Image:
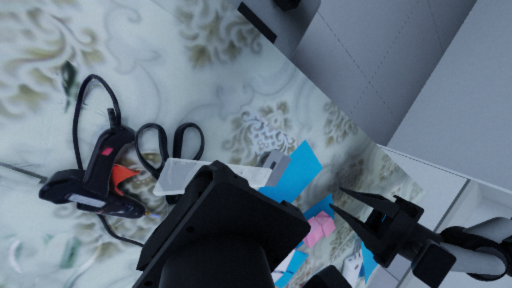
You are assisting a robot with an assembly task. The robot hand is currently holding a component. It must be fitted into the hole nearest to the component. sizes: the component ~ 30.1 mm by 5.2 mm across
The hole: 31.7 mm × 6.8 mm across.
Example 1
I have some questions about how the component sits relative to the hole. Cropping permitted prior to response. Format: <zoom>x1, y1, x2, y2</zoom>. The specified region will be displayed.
<zoom>230, 130, 330, 230</zoom>
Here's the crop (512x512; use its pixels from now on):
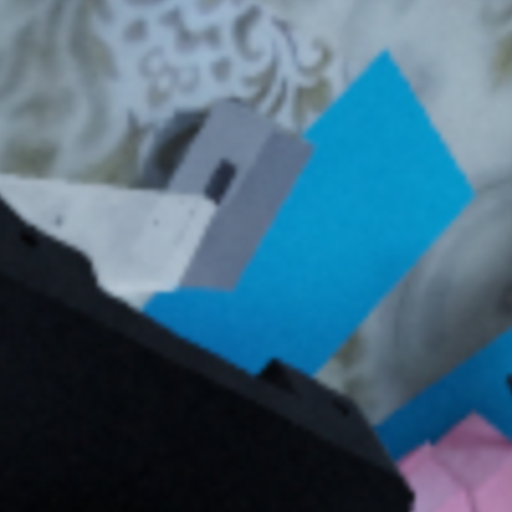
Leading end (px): (189, 243)
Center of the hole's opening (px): (205, 207)
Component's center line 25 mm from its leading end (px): (153, 243)
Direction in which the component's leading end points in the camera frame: [0.46, 0.15, 0.87]
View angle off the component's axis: 24°
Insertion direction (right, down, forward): [0.50, 0.20, 0.84]
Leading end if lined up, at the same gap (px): (202, 206)
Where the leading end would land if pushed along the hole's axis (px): (193, 244)
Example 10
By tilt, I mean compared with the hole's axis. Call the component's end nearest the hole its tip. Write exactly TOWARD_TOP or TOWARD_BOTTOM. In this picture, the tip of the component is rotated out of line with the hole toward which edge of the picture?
TOWARD_TOP
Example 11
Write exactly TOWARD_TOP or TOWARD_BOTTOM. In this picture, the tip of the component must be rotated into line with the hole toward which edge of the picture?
TOWARD_BOTTOM
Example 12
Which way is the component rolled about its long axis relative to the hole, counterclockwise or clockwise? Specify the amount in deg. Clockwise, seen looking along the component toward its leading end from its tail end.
Counterclockwise, 3°
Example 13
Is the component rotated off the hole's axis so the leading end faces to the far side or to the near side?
Far side
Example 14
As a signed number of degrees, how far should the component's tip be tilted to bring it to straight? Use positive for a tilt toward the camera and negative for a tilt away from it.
+3°
